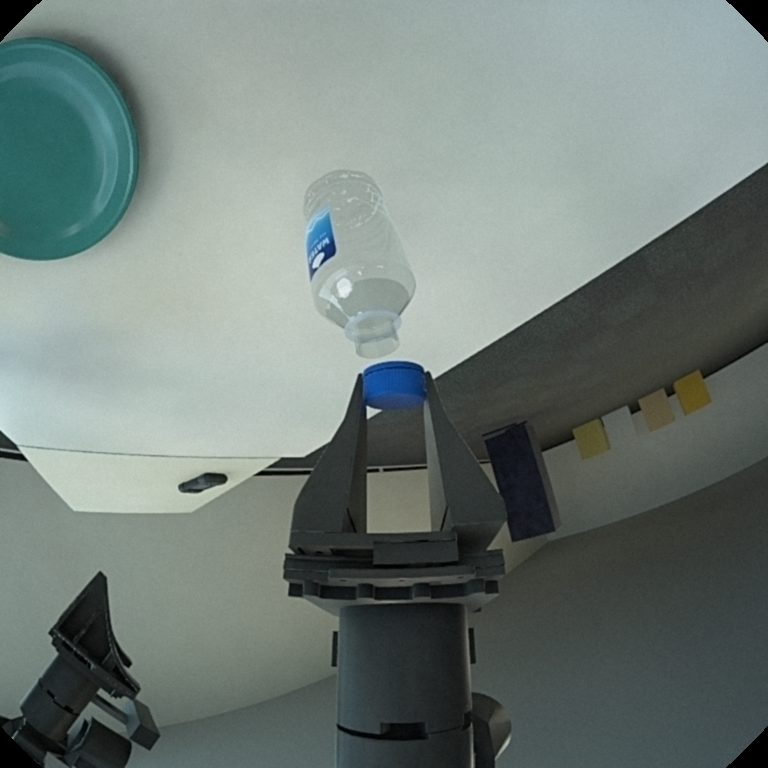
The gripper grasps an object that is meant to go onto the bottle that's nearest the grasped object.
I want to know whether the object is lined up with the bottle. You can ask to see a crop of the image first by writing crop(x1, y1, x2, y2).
crop(310, 280, 460, 430)
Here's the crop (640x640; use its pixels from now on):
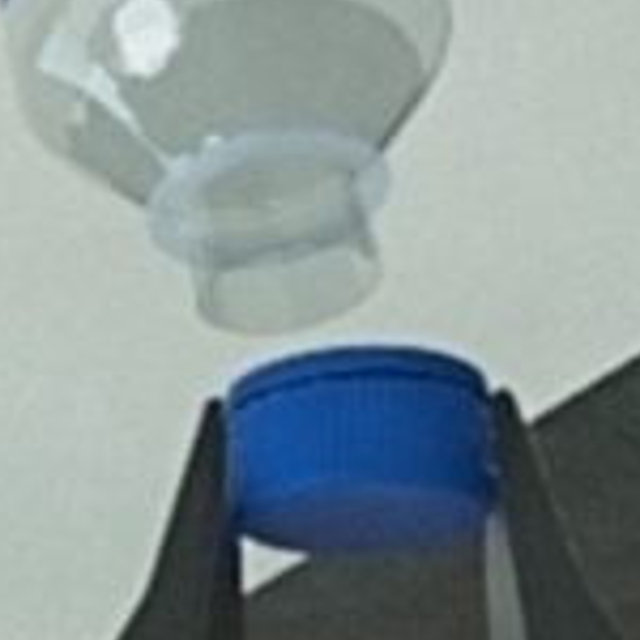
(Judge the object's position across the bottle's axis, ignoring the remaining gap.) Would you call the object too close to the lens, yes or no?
Yes
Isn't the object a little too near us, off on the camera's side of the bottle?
Yes
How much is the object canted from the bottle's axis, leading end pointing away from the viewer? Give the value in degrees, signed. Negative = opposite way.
-3
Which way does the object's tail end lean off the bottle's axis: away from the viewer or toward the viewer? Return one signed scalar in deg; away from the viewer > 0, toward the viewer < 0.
3
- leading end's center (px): [356, 395]
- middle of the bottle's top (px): [290, 289]
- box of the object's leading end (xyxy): [222, 342, 487, 439]
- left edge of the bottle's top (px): [196, 312]
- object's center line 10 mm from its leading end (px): [361, 478]
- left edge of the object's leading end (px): [224, 406]
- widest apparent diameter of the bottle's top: 192 px
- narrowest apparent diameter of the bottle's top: 90 px
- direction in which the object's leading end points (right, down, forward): [-0.05, -0.94, 0.33]
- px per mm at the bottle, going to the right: 8.1
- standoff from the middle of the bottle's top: 19.9 mm
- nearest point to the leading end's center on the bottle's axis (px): [324, 433]
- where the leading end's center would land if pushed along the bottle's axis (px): [318, 246]
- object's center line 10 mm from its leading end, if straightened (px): [376, 475]
